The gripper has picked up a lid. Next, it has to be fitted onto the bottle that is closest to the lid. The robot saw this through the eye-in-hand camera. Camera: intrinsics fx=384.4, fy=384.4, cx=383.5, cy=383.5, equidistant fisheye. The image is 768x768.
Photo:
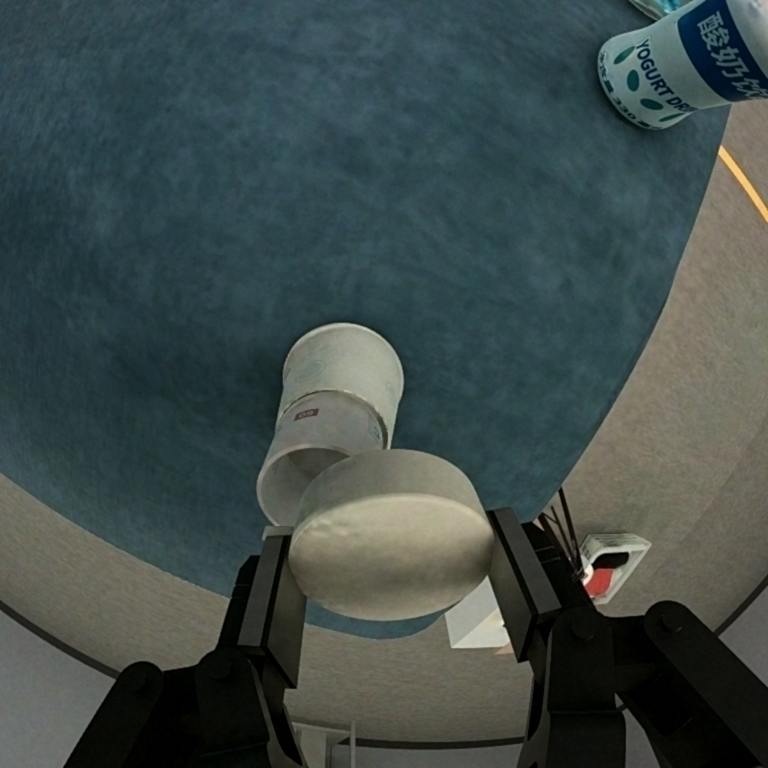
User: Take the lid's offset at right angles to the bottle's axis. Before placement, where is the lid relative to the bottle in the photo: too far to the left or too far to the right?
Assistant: It's too far to the right.

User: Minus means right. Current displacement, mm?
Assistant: -23 mm

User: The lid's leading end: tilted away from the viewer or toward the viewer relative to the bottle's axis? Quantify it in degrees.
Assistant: 4 degrees toward

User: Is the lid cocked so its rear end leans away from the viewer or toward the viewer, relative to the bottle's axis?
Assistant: away

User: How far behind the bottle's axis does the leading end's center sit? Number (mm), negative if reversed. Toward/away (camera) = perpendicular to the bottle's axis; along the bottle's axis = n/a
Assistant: -15

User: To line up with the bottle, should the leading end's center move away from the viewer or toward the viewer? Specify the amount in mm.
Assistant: 15 mm away

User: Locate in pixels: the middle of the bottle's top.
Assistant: [320, 499]

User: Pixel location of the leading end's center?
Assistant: [389, 521]

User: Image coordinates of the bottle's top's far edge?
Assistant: [320, 544]

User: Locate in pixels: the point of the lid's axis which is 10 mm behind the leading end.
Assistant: [391, 546]

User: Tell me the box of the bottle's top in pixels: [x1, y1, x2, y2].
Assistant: [256, 443, 385, 544]

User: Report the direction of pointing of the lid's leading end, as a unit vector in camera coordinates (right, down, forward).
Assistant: [-0.06, -0.43, 0.90]

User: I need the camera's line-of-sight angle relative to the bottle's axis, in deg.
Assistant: 40

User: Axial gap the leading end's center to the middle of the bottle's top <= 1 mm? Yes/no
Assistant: no

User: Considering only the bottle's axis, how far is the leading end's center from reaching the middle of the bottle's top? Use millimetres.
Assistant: 27 mm

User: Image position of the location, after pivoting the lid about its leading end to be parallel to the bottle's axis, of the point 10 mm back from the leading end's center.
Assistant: [390, 544]

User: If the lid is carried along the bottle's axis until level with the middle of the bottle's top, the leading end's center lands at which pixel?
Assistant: [385, 470]
